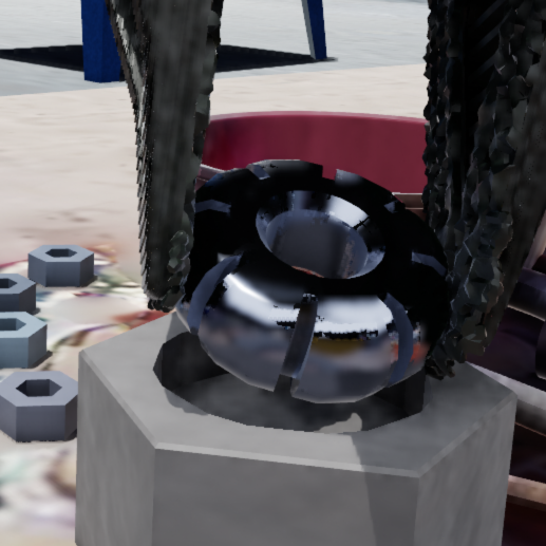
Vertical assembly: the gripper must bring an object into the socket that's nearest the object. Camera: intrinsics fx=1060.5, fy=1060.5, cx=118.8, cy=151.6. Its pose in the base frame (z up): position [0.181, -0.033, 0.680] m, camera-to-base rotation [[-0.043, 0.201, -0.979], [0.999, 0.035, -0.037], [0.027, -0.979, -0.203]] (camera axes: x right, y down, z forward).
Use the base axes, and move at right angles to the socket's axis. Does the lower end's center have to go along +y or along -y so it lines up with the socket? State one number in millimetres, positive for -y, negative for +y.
0.1
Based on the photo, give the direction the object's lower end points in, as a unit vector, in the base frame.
[-0.43, -0.12, -0.90]
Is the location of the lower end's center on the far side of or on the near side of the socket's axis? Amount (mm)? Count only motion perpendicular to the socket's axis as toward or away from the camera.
far side, 0.1 mm
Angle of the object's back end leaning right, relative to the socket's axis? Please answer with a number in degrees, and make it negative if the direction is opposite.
10
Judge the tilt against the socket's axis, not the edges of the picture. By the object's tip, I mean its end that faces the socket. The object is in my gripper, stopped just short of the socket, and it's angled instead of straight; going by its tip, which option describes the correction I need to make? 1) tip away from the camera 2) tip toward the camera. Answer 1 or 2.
2
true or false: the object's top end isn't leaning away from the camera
true
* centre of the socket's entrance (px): (290, 369)
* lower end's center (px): (295, 310)
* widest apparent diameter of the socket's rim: 281 px
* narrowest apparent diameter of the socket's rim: 108 px
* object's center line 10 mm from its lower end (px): (311, 261)
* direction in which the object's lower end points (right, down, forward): [-0.13, 0.79, 0.60]
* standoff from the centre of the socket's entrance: 9.3 mm
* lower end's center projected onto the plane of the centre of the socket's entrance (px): (291, 369)
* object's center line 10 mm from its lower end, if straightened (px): (299, 245)
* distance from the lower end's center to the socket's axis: 0.1 mm
